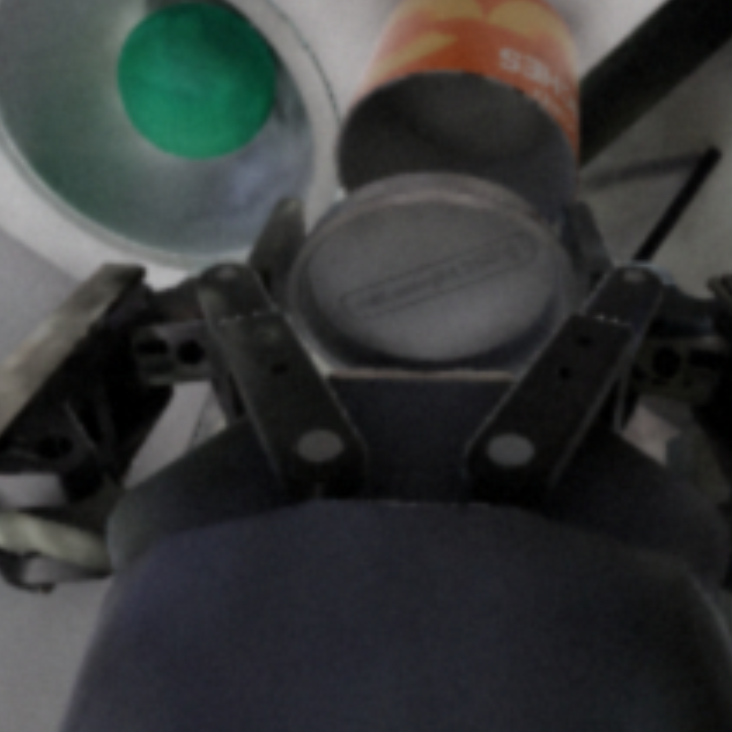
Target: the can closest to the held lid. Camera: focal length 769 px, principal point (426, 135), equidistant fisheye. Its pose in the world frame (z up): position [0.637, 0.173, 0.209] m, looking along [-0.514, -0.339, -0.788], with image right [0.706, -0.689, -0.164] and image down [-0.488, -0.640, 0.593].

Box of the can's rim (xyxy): [339, 73, 573, 258]
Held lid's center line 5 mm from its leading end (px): (432, 292)
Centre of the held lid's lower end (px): (432, 277)
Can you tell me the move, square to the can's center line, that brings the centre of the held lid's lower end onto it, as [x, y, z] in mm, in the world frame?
[2.9, 2.2, 0.0]
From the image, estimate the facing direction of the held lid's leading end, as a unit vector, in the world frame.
[-0.16, 0.06, -0.99]
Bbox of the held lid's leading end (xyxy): [302, 172, 561, 360]
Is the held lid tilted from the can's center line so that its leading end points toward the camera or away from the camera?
Away
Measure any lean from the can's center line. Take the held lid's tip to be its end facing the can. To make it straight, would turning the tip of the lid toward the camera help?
Yes
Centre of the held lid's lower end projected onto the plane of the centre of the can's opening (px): (452, 184)
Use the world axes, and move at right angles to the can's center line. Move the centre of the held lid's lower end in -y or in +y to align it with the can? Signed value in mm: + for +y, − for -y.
2.2
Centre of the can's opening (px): (454, 174)
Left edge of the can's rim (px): (338, 149)
